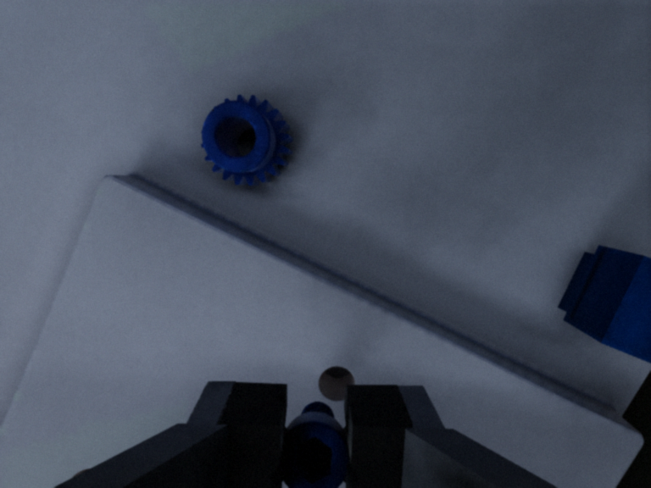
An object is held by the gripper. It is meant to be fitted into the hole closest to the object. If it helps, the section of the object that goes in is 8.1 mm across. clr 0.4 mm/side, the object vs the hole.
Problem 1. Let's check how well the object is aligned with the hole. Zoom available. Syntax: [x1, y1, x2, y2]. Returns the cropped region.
[220, 308, 400, 488]
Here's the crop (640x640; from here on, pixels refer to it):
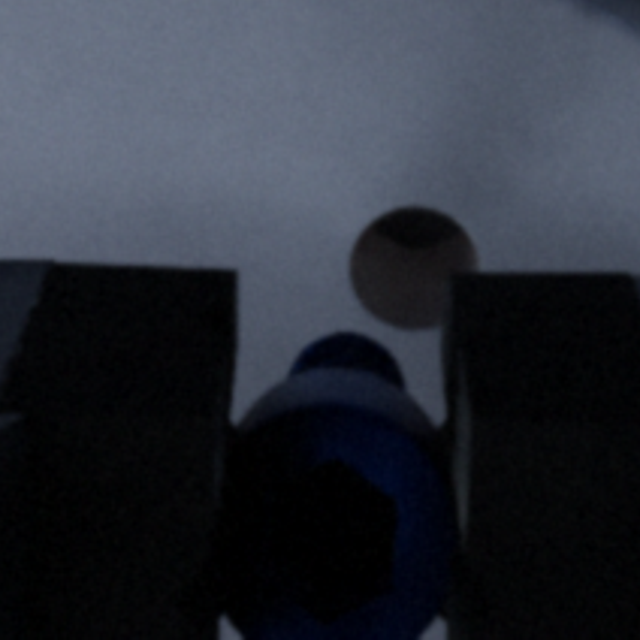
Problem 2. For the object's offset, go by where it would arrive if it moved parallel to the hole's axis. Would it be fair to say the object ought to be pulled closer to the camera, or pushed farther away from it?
pulled
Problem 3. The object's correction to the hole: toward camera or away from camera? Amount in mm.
Toward camera, 3.9 mm.
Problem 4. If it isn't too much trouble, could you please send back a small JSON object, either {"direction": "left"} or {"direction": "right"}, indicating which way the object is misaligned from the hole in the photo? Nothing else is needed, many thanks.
{"direction": "left"}
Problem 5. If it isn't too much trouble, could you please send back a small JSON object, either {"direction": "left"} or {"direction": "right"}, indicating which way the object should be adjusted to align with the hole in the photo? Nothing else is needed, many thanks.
{"direction": "right"}
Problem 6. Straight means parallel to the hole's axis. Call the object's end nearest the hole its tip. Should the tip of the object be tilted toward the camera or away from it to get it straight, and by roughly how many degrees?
Toward the camera, 15°
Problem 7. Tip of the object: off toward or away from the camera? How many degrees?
Away, 15°
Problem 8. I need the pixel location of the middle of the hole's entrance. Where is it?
(415, 269)
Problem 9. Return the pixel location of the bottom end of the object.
(346, 393)
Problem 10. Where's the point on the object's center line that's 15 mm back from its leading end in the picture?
(339, 460)
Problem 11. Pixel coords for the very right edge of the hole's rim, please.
(478, 274)
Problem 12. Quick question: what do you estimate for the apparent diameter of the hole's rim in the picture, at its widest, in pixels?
127
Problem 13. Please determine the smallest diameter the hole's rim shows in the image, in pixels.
120
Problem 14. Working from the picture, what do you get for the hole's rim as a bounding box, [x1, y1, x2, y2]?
[352, 209, 478, 328]
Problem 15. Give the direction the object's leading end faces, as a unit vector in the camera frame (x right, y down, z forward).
[0.01, 0.13, 0.99]
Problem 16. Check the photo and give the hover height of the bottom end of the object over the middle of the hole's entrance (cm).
1.11
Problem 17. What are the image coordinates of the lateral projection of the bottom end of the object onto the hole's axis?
(412, 342)
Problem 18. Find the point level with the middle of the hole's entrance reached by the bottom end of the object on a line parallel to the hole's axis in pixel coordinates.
(355, 315)
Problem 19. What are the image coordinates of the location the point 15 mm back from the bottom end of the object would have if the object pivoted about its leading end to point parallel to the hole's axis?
(330, 528)
